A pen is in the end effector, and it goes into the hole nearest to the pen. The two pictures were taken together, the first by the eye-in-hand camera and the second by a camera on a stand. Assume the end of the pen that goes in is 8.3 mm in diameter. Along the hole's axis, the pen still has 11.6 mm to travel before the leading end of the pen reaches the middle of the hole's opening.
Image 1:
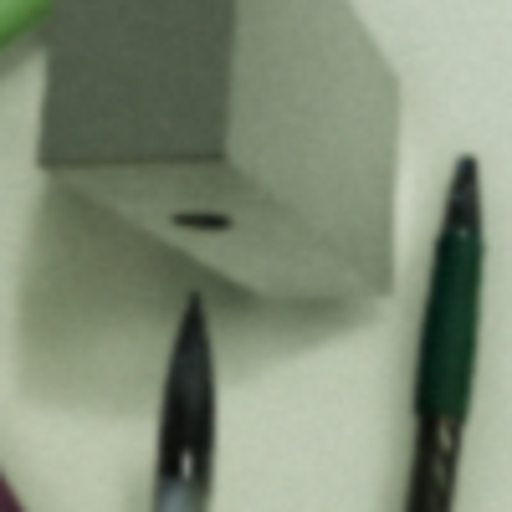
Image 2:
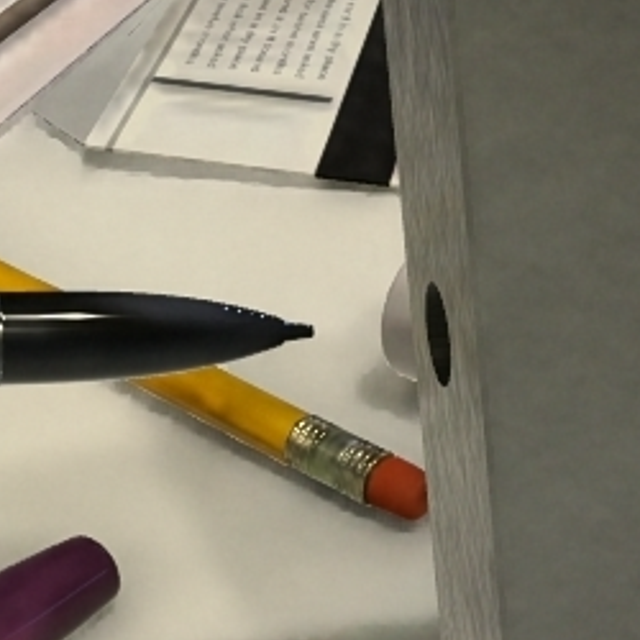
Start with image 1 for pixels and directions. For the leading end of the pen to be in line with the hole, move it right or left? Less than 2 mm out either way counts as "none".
none
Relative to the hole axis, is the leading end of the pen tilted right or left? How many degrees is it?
1 deg left
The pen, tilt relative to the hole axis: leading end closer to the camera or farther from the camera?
Farther
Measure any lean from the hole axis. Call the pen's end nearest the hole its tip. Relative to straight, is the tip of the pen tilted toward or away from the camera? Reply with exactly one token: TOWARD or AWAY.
AWAY
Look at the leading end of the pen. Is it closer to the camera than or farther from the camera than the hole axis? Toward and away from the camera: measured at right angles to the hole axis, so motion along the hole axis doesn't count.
Closer
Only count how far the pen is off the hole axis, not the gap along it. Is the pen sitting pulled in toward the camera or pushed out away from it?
Pulled in toward the camera, 1.9 mm.
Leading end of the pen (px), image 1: [195, 293]
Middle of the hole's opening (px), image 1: [202, 221]
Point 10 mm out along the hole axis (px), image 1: [197, 285]
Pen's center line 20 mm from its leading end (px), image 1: [187, 424]
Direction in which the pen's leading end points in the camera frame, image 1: [0.07, -0.94, 0.33]
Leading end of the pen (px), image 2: [312, 331]
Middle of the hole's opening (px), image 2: [437, 334]
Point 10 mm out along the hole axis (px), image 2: [330, 348]
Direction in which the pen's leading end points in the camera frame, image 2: [0.98, -0.03, 0.19]
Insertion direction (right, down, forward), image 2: [0.99, -0.13, 0.11]
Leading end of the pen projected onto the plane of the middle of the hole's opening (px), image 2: [437, 314]
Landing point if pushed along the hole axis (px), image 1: [200, 218]
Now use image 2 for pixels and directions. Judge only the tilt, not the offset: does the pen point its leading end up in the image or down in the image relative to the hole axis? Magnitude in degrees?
6 deg down
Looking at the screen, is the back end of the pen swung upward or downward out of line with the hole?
upward
